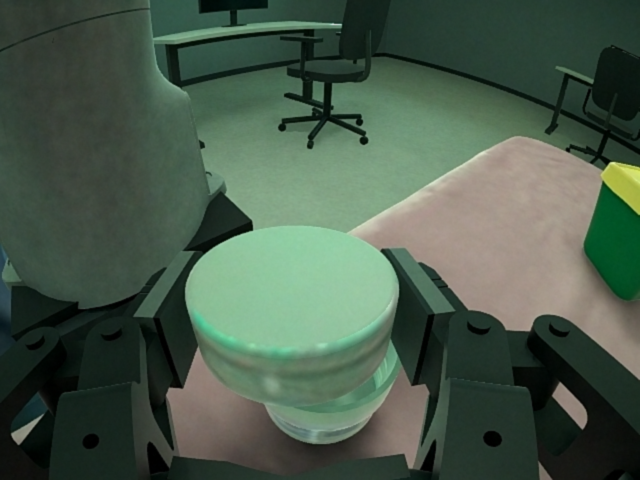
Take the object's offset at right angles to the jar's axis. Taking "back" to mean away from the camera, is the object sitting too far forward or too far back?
too far forward
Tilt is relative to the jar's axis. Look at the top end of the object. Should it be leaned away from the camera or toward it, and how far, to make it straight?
Toward the camera, 11 degrees
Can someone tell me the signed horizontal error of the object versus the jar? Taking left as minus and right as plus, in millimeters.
-9 mm
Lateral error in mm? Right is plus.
-9 mm
